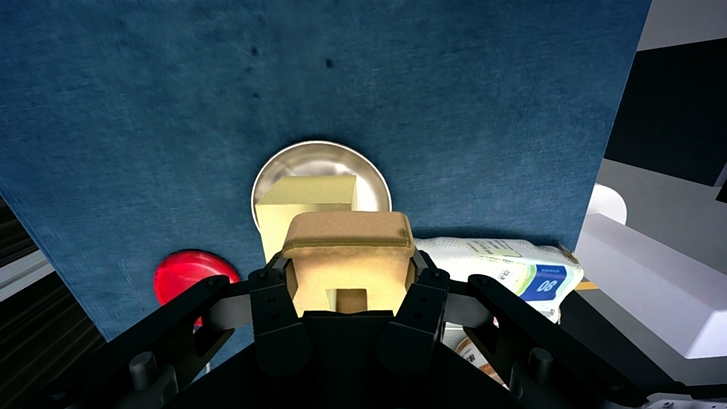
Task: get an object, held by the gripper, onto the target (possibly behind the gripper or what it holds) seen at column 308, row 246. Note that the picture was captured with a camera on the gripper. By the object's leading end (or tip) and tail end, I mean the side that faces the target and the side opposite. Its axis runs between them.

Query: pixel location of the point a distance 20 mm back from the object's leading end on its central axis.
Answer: (349, 292)
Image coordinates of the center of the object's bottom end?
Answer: (350, 268)
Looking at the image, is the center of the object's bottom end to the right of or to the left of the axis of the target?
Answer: Right
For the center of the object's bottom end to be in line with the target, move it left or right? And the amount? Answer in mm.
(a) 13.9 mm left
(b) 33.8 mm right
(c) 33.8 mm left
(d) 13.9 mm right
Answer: c
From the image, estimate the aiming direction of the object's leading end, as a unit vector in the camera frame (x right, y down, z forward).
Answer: [-0.02, -0.60, 0.80]
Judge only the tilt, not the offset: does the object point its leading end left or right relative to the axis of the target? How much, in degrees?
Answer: 2.6° left
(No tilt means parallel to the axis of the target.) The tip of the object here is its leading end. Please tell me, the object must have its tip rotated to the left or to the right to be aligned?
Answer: To the right.
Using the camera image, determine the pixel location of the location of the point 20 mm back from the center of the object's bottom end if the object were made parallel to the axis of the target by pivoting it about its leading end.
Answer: (349, 287)
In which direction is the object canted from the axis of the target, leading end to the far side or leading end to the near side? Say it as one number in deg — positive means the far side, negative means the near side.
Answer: -12.7
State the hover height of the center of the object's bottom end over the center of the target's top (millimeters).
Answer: 20.1
